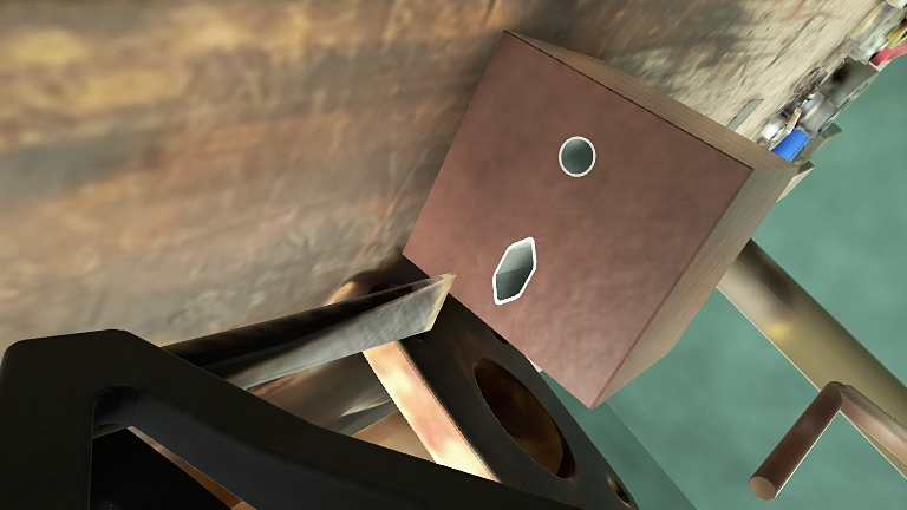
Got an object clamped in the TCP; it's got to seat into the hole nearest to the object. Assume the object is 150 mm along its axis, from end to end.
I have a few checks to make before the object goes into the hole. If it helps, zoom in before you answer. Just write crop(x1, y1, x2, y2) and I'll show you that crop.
crop(250, 70, 630, 450)
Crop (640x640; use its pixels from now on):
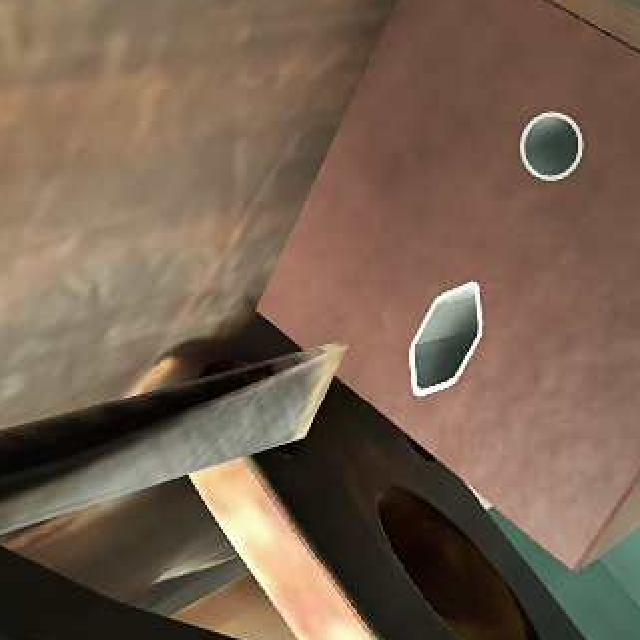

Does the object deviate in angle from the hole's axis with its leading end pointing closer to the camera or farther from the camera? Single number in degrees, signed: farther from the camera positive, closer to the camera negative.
-1

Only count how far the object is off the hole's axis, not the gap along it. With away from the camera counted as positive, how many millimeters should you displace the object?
-4.6 mm
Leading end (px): (323, 390)
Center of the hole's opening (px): (445, 340)
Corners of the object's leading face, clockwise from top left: (342, 338), (349, 344), (304, 440), (297, 433)
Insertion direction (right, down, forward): [0.58, -0.11, 0.81]
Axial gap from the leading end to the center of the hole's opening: 26.9 mm
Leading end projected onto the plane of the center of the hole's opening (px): (424, 360)
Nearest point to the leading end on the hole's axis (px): (344, 367)
